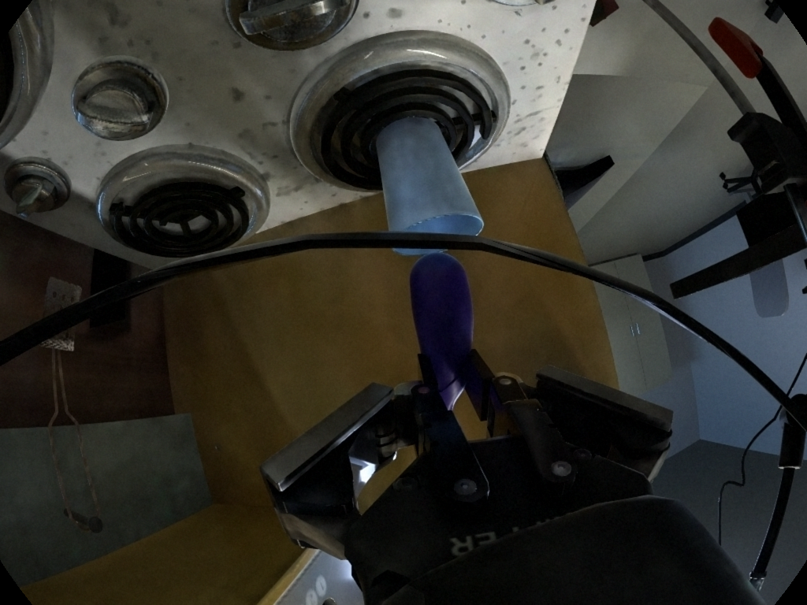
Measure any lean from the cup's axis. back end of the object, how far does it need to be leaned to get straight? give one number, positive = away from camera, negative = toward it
-9°

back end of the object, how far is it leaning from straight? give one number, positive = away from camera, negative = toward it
+9°

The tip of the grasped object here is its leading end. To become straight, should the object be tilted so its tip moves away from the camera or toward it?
It should be tilted so its tip moves away from the camera.

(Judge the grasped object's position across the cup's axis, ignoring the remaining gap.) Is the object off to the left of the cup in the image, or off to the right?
It's off to the left.

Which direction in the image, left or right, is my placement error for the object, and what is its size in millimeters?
Left, 4 mm

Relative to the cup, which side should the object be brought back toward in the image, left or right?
Right

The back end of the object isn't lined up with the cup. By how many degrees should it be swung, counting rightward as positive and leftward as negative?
+7°

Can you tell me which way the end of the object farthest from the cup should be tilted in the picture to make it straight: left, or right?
Right

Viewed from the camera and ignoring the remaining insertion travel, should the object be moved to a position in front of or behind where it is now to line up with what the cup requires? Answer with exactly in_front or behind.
in_front
